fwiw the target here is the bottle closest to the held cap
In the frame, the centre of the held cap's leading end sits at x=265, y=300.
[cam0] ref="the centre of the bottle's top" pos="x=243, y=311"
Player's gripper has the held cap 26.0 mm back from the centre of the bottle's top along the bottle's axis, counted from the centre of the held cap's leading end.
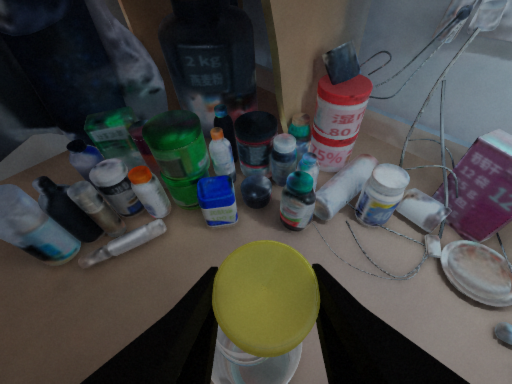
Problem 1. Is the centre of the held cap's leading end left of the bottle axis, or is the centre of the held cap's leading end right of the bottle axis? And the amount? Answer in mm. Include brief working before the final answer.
Leading end at x=265, y=300, bottle at x=243, y=311
Gap along the axis ≈ 26.0 mm
Pushed straight on, it lands at x=267, y=315
Its miss has a component of 23.8 px right
Scale that way ≈ 1.91 px/mm
Offset = 23.8 / 1.91 = 12.5 mm
Answer: right, 12.5 mm

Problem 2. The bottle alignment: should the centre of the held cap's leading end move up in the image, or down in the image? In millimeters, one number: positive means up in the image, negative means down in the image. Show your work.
Leading end at x=265, y=300, bottle at x=243, y=311
Gap along the axis ≈ 26.0 mm
Pushed straight on, it lands at x=267, y=315
Its miss has a component of 4.2 px down in the image
Scale that way ≈ 2.08 px/mm
Offset = 4.2 / 2.08 = 2.0 mm
Answer: 2.0

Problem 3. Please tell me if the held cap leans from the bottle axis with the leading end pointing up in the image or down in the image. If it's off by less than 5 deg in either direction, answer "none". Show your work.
Leading end at x=265, y=300
10 mm back along its center line: x=265, y=293
If it were straight, that would be at x=265, y=292
The difference has a component of 1.2 px down in the image
At about 2.55 px/mm, that's 1.2 / 2.55 = 0.5 mm
Its tail end leans asin(0.5 / 10) = 3° that way, so its leading end points up in the image
Answer: none

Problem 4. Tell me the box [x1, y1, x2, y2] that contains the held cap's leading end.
[218, 254, 314, 357]

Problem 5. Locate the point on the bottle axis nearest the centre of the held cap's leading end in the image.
x=237, y=295
